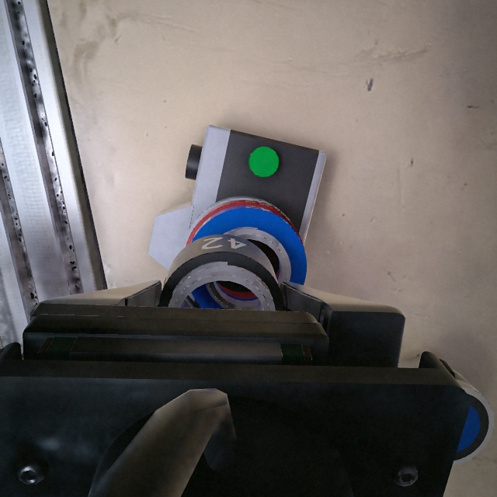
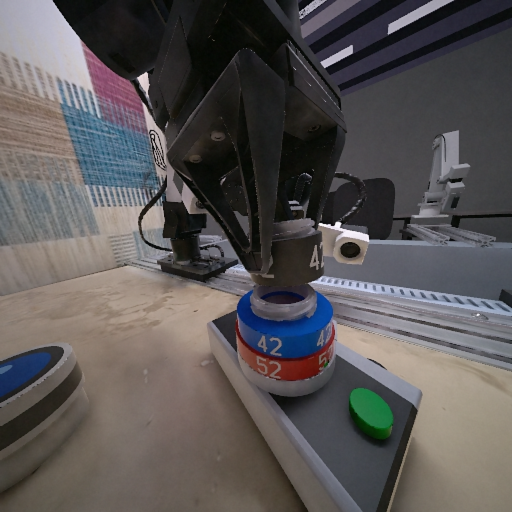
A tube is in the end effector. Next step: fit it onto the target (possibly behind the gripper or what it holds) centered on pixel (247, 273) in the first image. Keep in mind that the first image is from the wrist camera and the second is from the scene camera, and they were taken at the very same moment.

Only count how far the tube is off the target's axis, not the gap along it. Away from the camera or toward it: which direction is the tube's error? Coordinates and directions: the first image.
Away from the camera.

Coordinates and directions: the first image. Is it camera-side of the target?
No.

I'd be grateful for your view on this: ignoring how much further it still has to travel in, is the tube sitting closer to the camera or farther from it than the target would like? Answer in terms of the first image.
farther

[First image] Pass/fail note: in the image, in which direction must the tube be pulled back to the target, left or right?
Right

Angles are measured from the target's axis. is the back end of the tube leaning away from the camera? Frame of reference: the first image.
yes
